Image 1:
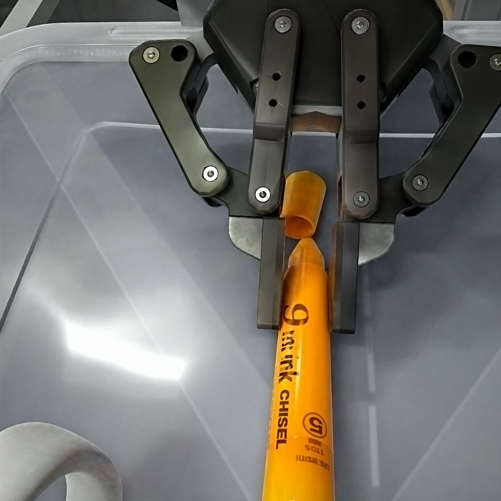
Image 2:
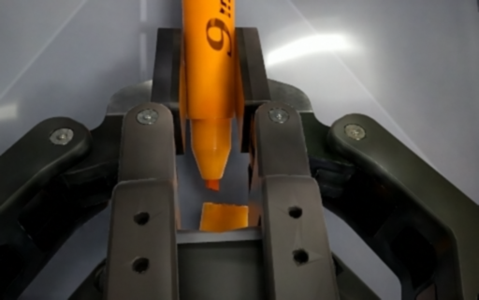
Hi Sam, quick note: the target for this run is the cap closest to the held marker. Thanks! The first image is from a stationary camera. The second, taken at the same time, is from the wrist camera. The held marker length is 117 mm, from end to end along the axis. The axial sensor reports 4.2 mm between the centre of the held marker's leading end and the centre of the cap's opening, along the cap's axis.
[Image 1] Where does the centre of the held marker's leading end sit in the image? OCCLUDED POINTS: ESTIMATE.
(306,237)
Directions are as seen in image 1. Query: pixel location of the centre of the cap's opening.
(296,227)
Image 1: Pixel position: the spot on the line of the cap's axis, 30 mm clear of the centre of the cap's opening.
(283,284)
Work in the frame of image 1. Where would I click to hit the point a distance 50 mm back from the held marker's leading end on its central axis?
(302,326)
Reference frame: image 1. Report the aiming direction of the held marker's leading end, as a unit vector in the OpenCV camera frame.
[0.10, -0.63, 0.77]
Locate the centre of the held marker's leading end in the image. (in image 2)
(213,191)
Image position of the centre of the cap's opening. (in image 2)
(225,204)
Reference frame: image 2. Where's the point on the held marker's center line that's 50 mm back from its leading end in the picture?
(210,48)
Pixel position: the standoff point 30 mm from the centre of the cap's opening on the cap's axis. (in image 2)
(233,121)
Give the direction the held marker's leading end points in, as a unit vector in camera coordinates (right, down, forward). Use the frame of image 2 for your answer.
[0.01, 0.99, 0.11]
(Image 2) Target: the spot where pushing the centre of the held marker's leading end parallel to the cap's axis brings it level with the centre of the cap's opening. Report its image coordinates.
(212,203)
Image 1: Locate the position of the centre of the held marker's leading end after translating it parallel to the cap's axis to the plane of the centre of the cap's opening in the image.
(307,229)
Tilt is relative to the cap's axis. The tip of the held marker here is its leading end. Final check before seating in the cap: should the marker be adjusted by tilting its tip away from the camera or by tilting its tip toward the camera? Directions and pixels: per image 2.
It should be adjusted by tilting its tip 13° toward the camera.
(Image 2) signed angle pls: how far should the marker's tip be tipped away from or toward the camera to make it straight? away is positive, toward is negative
-13°
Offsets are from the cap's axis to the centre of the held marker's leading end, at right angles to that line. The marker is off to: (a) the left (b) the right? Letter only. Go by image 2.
a
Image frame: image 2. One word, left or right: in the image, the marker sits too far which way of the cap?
left
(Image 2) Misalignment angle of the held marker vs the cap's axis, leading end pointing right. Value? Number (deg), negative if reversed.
6
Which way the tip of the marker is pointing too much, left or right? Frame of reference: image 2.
It points too much to the right.
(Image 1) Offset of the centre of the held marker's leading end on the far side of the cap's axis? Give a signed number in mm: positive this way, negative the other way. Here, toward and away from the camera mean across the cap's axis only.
0.2
